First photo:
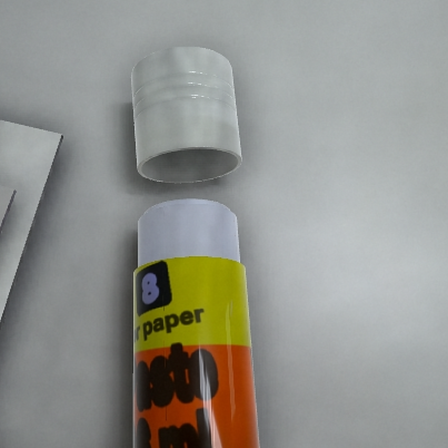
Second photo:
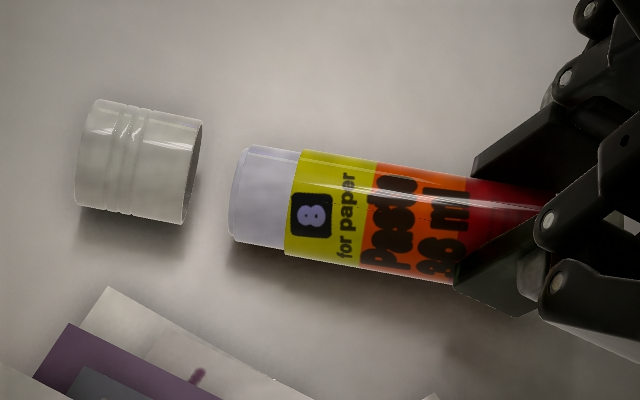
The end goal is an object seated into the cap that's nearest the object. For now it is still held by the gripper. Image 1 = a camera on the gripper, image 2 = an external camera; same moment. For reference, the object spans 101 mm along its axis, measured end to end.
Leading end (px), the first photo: [187, 214]
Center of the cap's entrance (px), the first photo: [190, 166]
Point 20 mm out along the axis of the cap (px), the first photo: [196, 237]
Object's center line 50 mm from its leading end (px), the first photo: [195, 411]
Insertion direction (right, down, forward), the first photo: [-0.09, -0.96, 0.25]
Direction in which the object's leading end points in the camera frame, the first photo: [-0.05, -0.93, 0.37]
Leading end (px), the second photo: [237, 191]
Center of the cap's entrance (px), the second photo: [192, 172]
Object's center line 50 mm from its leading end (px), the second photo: [418, 223]
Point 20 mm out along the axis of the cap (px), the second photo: [264, 187]
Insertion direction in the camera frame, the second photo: [-0.98, -0.20, -0.04]
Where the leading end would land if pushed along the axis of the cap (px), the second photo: [190, 182]
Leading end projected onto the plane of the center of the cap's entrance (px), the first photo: [183, 169]

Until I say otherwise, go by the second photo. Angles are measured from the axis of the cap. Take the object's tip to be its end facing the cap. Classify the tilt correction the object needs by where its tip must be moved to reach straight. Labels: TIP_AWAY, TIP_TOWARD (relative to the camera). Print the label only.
TIP_TOWARD

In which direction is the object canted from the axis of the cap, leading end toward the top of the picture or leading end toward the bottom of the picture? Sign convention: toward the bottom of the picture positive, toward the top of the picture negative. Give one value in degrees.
1

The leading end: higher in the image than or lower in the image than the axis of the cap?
Lower

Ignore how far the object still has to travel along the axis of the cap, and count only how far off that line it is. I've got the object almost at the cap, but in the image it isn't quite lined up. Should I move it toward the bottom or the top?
top
